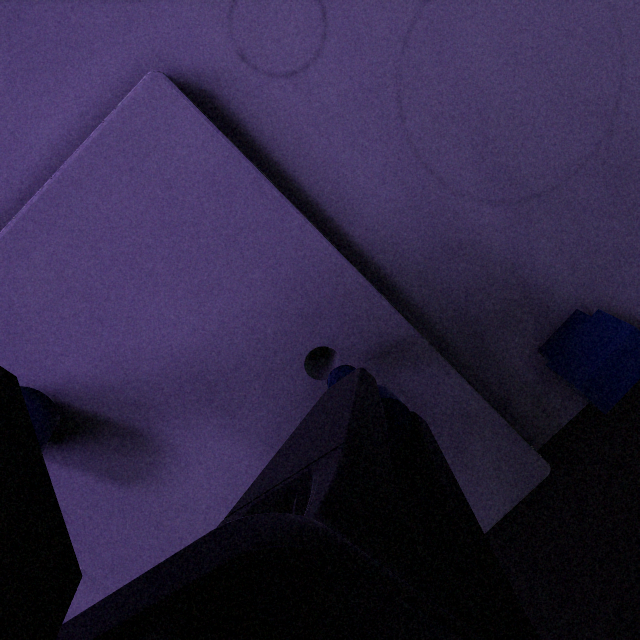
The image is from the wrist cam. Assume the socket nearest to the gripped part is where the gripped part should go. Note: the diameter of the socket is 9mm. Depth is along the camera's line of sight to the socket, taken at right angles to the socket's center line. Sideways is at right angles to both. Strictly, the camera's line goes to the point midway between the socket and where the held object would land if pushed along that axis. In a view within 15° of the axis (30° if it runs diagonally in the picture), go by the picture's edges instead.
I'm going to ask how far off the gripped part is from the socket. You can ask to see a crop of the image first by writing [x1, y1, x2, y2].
[280, 320, 380, 420]
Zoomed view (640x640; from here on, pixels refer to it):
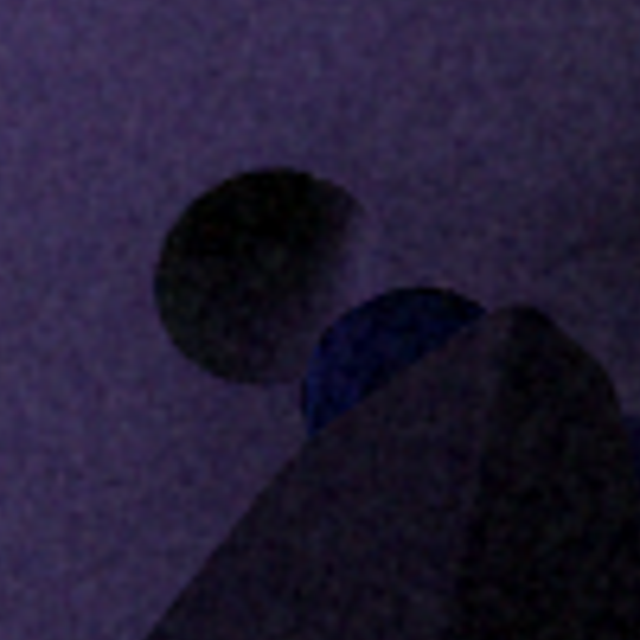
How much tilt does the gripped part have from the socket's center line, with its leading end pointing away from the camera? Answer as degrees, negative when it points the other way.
2
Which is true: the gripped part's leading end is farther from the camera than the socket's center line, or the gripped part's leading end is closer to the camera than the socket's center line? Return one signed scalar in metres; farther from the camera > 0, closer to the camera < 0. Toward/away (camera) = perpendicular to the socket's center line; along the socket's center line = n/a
0.0016
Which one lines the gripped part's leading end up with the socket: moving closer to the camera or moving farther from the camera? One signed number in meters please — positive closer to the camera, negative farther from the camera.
0.0016
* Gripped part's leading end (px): [404, 384]
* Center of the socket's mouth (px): [272, 279]
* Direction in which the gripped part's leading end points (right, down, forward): [-0.24, -0.23, 0.94]
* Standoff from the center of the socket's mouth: 0.0104 m
